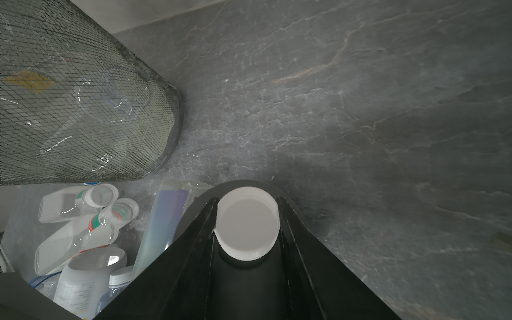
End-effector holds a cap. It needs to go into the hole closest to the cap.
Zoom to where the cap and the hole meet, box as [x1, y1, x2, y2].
[190, 190, 300, 300]
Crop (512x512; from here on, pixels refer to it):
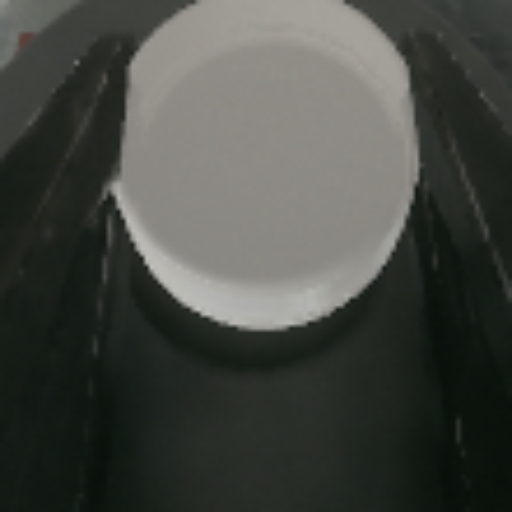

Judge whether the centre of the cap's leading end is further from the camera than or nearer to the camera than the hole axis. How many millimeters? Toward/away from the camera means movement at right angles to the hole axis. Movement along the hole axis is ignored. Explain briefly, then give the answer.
Leading end at [269, 162], hole at [257, 204]
Gap along the axis ≈ 17.5 mm
Pushed straight in, it lands at [262, 206]
Its miss has a component of 1.3 px nearer to the camera
Scale that way ≈ 6.63 px/mm
Offset = 1.3 / 6.63 = 0.2 mm
Answer: nearer, 0.2 mm

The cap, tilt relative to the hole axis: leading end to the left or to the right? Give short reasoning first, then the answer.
Leading end at [269, 162]
10 mm back along its center line: [267, 133]
If it were straight, that would be at [273, 132]
The difference has a component of 6.0 px to the left
At about 7.61 px/mm, that's 6.0 / 7.61 = 0.8 mm
Its tail end leans asin(0.8 / 10) = 5° that way, so its leading end points to the right
Answer: right

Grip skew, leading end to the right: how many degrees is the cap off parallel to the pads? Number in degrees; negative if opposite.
-1
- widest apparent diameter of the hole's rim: 296 px
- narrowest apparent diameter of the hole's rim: 277 px
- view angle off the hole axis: 19°
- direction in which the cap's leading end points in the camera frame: [-0.01, 0.69, 0.73]
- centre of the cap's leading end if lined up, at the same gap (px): [263, 160]
